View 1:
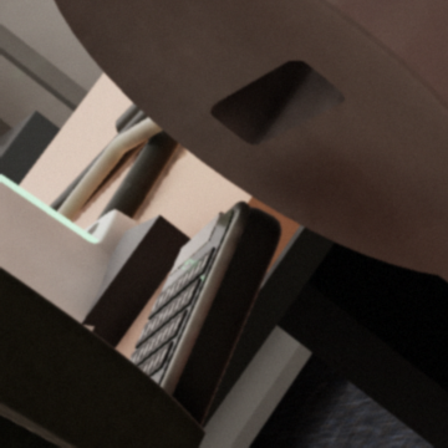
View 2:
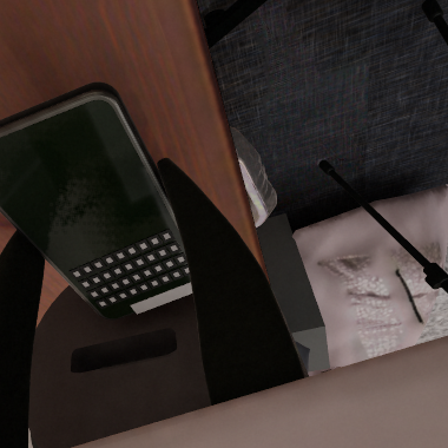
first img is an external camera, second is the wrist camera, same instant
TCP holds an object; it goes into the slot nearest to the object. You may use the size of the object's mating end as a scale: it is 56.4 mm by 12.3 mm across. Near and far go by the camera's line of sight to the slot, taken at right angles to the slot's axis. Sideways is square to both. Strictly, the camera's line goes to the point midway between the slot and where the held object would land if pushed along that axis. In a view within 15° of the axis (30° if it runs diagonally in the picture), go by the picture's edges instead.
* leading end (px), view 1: (231, 232)
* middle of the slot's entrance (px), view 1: (273, 104)
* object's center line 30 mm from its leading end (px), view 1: (179, 355)
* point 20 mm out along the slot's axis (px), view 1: (220, 179)
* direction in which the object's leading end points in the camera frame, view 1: [0.34, -0.85, 0.40]
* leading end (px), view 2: (159, 297)
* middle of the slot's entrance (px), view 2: (121, 351)
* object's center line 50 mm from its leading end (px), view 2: (104, 225)
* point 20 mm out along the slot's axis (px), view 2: (103, 335)
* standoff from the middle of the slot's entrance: 18.5 mm
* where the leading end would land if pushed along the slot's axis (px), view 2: (172, 314)
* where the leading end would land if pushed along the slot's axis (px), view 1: (277, 166)
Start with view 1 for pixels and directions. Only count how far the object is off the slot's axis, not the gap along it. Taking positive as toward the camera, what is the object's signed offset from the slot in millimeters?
-30.0 mm
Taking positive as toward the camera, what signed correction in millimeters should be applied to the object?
+30.0 mm
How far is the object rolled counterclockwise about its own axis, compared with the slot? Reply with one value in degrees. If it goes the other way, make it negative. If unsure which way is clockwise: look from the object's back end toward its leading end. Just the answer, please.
6
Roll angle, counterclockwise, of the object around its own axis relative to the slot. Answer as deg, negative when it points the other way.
6
